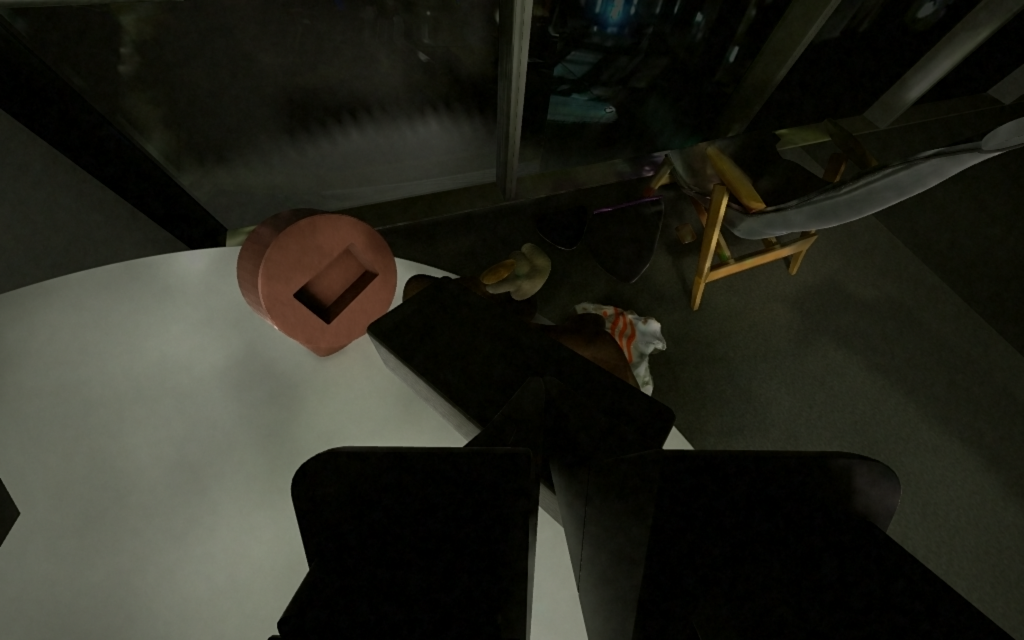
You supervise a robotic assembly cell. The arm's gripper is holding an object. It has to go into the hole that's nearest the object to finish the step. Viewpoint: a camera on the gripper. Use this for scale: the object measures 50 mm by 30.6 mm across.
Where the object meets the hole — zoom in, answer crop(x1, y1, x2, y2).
crop(210, 90, 570, 450)
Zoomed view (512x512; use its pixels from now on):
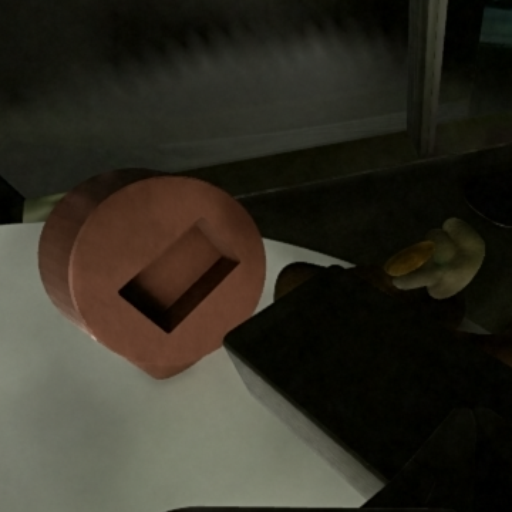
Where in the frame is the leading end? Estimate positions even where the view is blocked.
(290, 325)
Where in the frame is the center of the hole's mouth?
(185, 275)
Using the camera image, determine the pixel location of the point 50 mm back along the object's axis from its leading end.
(389, 398)
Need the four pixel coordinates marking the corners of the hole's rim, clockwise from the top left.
(116, 292), (202, 215), (241, 261), (168, 335)
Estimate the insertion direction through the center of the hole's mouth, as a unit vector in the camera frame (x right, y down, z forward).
[-0.82, -0.29, 0.50]
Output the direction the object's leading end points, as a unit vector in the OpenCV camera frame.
[-0.77, -0.47, 0.44]
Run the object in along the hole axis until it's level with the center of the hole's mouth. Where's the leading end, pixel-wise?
(172, 274)
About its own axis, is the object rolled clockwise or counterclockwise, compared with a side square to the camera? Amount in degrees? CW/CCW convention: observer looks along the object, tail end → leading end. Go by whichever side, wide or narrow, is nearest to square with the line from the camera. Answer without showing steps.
Clockwise, 23.4 degrees
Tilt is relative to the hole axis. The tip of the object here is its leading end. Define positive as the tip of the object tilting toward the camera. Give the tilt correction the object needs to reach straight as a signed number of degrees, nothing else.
-5.1
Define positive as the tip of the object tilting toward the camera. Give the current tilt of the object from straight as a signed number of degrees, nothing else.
5.1
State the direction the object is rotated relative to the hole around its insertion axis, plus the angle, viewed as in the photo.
clockwise, 12.5°
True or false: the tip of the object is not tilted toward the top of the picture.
False
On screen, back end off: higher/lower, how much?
Lower, 10.0°
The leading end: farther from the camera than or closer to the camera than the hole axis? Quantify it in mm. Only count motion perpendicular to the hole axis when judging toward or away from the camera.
Closer, 5.8 mm
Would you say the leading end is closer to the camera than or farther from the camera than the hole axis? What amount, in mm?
Closer, 5.8 mm
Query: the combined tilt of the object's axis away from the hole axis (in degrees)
11.2 degrees
